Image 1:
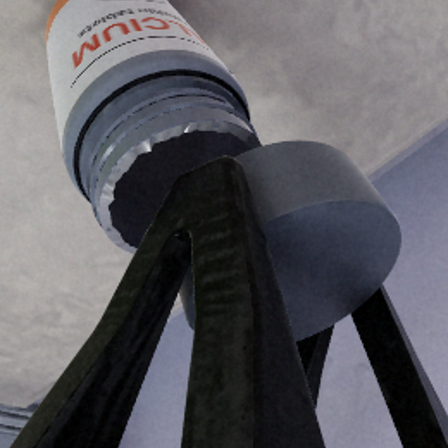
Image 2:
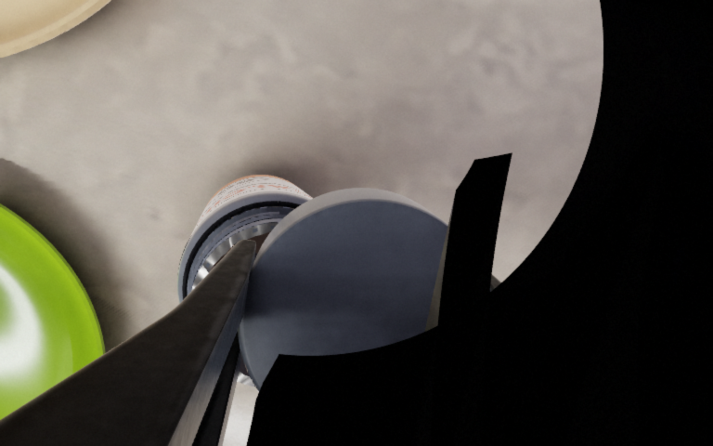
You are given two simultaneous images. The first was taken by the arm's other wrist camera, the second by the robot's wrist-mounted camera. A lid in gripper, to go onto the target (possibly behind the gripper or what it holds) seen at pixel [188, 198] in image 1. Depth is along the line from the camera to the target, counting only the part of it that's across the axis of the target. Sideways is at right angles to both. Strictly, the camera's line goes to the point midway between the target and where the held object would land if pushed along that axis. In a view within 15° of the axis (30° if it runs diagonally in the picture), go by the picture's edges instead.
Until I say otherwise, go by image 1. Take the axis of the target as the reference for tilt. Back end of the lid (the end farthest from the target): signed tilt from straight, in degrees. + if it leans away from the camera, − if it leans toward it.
-6°
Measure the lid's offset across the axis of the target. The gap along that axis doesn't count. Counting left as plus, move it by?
12.9 mm
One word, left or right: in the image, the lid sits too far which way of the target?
right
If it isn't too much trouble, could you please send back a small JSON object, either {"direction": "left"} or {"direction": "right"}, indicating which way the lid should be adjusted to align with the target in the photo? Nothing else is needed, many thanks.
{"direction": "left"}
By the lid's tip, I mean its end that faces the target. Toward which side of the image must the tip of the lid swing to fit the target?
Left
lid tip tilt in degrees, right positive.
5
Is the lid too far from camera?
Yes
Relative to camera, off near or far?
Far
